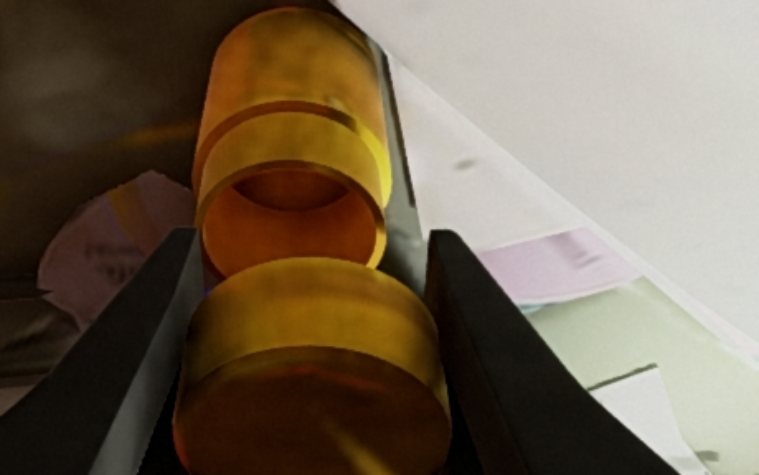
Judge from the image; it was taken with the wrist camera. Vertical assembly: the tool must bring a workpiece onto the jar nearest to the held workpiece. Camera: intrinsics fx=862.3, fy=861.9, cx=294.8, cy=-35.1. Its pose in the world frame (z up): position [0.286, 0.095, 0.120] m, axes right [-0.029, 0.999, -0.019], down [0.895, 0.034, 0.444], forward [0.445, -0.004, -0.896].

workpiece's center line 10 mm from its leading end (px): [311, 433]
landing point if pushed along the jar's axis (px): [312, 250]
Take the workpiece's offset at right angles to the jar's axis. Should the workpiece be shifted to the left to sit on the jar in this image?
Yes
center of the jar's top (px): [289, 236]
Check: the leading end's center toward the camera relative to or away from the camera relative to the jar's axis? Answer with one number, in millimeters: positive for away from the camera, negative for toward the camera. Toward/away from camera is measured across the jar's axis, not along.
2.3
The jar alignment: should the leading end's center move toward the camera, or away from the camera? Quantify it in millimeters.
2.3 mm toward
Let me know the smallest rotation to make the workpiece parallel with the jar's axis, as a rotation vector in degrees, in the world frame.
[0, -1, 0]
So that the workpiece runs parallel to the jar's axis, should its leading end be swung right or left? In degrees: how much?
0.3° left
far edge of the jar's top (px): [289, 306]
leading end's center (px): [312, 350]
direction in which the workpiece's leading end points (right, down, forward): [0.03, -0.45, 0.89]
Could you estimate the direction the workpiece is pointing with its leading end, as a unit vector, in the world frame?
[-0.01, 0.01, -1.00]
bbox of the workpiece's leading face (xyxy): [186, 257, 439, 432]
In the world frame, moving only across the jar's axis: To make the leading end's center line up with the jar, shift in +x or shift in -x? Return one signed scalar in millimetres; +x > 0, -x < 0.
-2.3
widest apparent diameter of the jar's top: 192 px
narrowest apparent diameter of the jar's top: 145 px
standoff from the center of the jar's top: 15.2 mm
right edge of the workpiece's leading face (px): [439, 354]
